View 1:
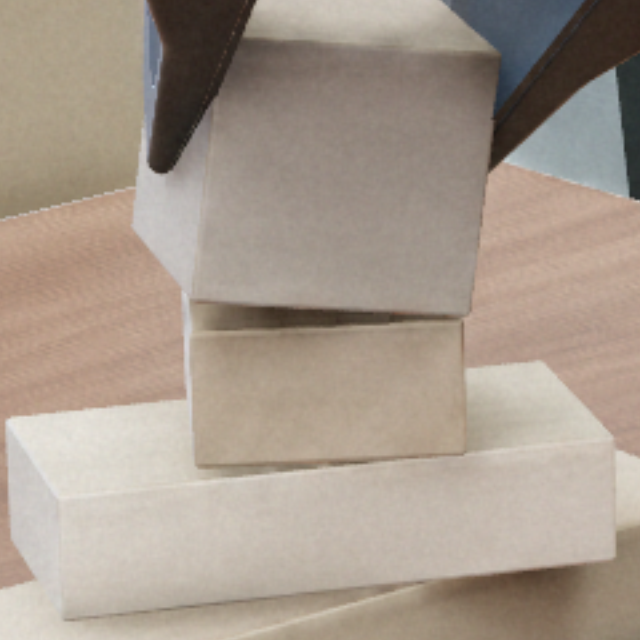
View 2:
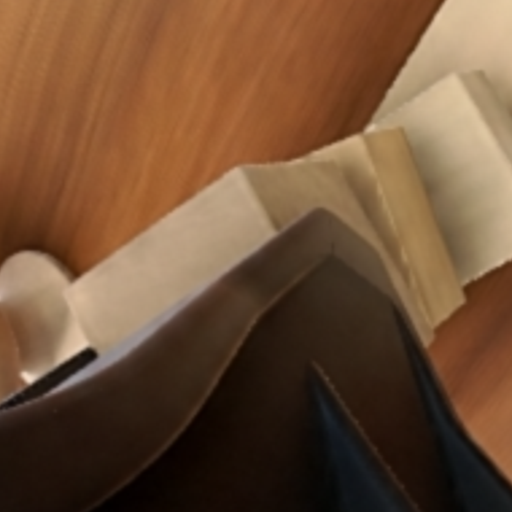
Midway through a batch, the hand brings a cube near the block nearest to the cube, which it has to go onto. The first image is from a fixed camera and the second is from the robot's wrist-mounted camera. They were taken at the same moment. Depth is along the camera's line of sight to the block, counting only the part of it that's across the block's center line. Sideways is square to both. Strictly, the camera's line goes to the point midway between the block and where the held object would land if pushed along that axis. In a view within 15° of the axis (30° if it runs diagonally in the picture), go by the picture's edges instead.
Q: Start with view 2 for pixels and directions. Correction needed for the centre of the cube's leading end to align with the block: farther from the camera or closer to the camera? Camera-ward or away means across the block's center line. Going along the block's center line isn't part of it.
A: Closer
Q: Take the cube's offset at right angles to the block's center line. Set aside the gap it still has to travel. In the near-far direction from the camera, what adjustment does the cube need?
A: Move it nearer the camera.
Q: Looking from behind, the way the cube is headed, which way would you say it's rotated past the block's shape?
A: Counterclockwise.
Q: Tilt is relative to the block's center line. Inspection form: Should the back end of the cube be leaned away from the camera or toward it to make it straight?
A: The back end should be leaned 9° away from the camera.
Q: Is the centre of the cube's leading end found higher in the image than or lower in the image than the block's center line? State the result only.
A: Lower
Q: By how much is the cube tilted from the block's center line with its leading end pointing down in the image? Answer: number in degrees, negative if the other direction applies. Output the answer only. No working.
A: 1
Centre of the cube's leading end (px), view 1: (298, 273)
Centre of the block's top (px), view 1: (319, 285)
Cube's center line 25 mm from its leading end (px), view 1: (327, 42)
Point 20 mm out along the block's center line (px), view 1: (312, 103)
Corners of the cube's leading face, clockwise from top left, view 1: (128, 230), (400, 245), (472, 318), (190, 304)
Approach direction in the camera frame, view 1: [0.05, 0.96, 0.28]
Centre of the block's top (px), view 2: (312, 260)
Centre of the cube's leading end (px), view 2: (300, 297)
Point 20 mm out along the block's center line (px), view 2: (231, 297)
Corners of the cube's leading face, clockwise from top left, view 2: (177, 259), (333, 157), (438, 336), (270, 423)
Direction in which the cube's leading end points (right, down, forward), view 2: [0.30, -0.04, 0.95]
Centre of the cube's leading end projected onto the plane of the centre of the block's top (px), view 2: (309, 292)
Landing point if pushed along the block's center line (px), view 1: (299, 298)
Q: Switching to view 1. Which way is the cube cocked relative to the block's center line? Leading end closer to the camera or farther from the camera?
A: Closer
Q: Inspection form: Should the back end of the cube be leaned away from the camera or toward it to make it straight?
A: The back end should be leaned 2° toward the camera.
